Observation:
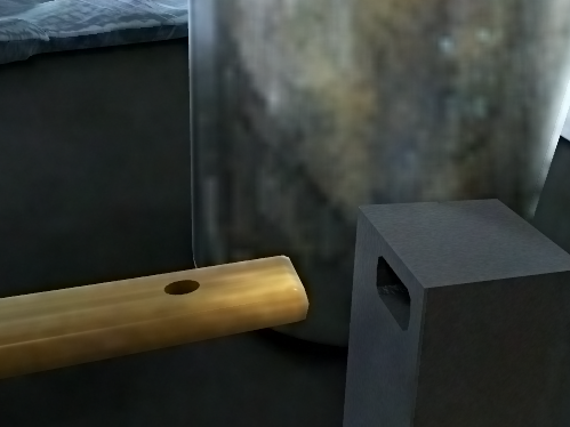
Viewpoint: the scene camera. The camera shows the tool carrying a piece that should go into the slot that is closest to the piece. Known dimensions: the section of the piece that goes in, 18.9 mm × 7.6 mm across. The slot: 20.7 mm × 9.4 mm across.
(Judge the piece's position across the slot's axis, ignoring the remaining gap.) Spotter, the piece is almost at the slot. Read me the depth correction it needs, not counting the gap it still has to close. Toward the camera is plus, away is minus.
+6.2 mm
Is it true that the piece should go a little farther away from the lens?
No
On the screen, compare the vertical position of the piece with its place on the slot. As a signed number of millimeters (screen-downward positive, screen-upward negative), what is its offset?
-3.6 mm
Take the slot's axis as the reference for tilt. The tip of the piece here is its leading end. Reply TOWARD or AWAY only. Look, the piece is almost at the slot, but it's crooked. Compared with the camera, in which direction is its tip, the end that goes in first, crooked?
TOWARD
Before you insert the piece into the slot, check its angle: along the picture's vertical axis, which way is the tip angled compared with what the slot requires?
Up
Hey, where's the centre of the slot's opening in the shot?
x=392, y=292
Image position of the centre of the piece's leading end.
x=300, y=285
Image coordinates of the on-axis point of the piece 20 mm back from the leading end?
x=184, y=304
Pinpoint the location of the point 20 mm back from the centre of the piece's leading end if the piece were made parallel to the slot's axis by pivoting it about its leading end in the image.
x=184, y=297
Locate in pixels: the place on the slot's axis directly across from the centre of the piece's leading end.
x=308, y=302
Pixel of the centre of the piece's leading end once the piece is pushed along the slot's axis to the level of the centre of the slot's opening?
x=381, y=276
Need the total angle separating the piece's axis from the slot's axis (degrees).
4
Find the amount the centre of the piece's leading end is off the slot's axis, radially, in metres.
0.0072
